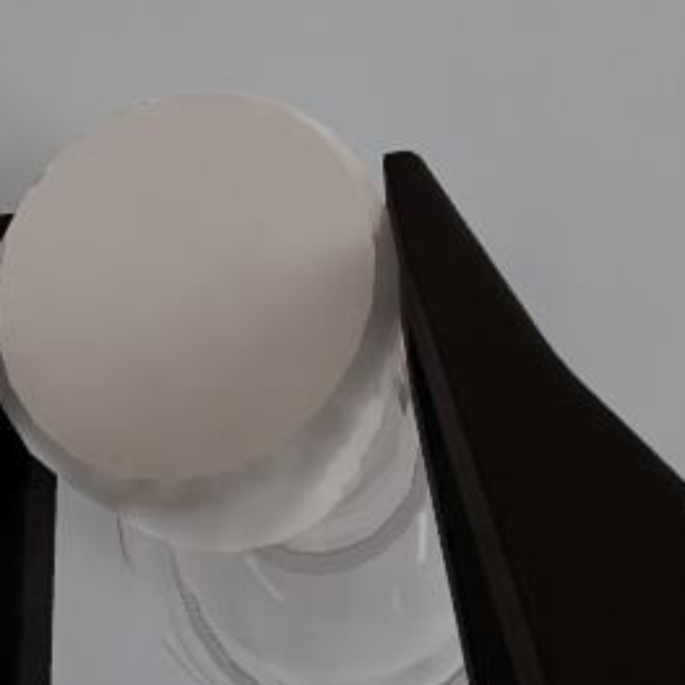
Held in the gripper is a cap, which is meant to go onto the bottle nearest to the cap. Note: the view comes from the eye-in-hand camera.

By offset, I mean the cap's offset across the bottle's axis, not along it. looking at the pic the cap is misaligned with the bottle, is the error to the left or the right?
to the left
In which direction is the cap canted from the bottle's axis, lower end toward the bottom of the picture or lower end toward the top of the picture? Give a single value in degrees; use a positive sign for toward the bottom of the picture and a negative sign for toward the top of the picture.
-1
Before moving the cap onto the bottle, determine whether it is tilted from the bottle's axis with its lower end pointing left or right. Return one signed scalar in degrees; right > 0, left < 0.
-1
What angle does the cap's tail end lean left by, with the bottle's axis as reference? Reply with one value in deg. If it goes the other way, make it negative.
-1
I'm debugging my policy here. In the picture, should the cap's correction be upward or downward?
Upward
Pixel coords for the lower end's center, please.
(231, 364)
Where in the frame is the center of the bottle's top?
(299, 403)
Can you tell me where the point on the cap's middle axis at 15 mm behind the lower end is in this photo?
(208, 324)
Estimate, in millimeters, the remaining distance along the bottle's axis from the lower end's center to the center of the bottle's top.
Hard to tell from nearly end-on: about 29 to 45 mm. A look from the side would help.
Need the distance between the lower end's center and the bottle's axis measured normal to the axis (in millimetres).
5.2
